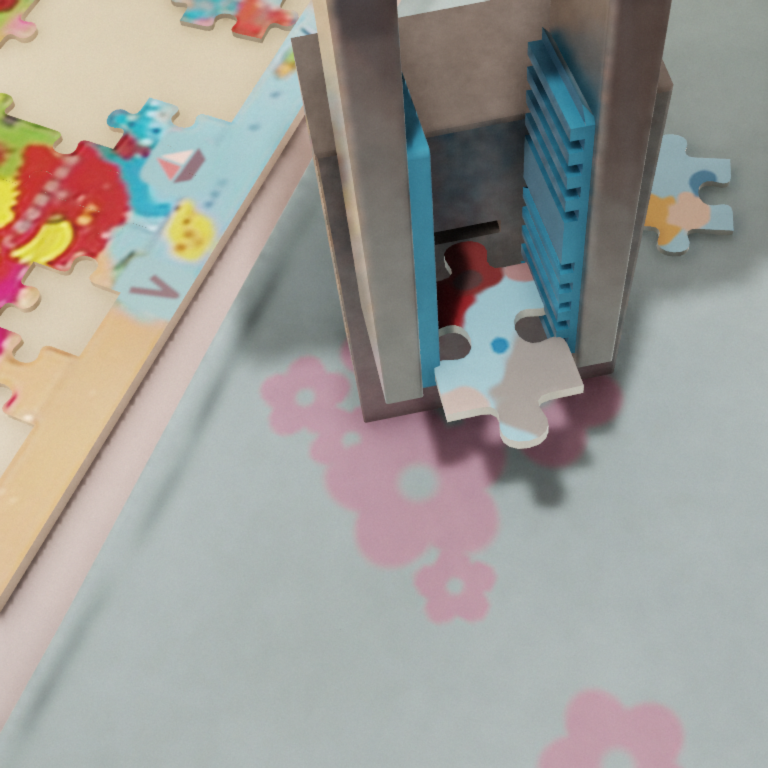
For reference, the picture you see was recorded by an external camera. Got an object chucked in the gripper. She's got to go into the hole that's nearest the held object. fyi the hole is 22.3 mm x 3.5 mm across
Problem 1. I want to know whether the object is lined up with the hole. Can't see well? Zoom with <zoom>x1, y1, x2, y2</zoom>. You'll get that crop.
<zoom>240, 110, 680, 550</zoom>
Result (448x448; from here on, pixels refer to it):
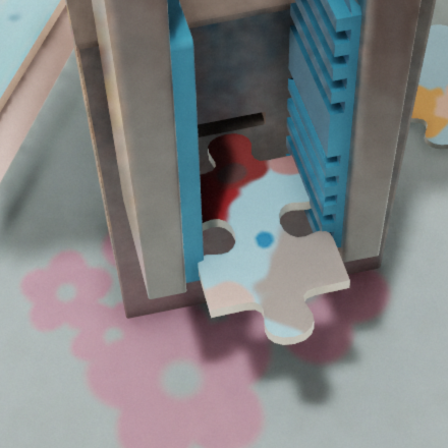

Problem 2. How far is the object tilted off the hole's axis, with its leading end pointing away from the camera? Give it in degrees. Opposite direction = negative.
9

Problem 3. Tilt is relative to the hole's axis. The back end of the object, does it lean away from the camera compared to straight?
No

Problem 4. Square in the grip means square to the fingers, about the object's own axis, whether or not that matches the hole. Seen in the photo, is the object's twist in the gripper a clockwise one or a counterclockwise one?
It's a counterclockwise twist.

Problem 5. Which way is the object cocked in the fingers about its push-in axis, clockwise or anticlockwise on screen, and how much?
anticlockwise, 2°

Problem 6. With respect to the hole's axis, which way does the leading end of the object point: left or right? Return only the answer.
left

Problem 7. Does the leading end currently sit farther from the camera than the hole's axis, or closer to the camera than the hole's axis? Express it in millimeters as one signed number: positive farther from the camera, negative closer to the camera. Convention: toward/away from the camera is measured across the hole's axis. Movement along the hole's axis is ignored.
2.1

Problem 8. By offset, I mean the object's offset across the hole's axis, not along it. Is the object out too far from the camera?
Yes

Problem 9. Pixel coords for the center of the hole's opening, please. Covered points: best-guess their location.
(198, 131)

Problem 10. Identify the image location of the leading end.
(225, 137)

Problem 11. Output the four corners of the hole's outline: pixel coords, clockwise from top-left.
(130, 137), (265, 111), (265, 124), (132, 150)

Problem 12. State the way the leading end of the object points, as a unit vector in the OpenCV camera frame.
[-0.19, -0.76, 0.62]

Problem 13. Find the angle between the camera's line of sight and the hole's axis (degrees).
54

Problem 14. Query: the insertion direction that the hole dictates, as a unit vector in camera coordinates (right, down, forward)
[-0.18, -0.85, 0.50]

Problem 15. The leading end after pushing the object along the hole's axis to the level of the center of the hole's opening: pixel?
(223, 131)

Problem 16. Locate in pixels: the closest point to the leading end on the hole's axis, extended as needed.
(200, 137)

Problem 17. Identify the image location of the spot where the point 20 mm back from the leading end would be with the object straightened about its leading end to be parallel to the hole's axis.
(253, 239)
